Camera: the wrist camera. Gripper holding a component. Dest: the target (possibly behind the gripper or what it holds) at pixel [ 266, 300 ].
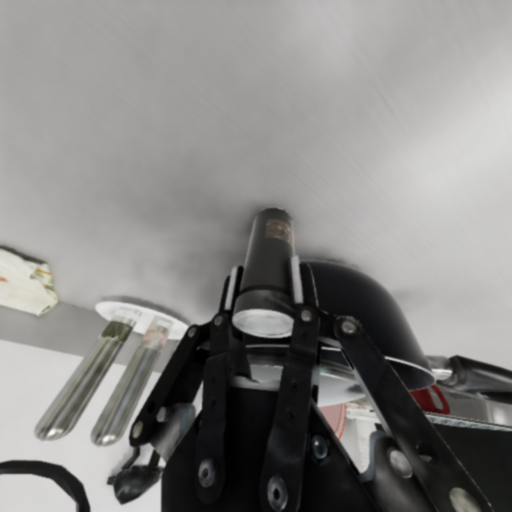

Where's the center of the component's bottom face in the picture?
(266, 306)
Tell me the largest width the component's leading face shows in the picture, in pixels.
62
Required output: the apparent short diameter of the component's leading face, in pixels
29
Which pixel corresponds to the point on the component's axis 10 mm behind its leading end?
(264, 321)
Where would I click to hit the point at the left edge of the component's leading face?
(235, 303)
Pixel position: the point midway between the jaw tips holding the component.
(268, 265)
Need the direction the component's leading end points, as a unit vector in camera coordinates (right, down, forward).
[0.12, -0.73, 0.68]
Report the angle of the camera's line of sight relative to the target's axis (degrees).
62
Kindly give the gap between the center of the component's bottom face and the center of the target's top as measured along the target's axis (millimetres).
5
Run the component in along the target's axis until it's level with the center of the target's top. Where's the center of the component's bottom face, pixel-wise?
(266, 299)
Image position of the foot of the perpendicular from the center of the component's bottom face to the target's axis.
(266, 307)
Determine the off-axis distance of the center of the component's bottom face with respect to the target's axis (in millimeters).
2
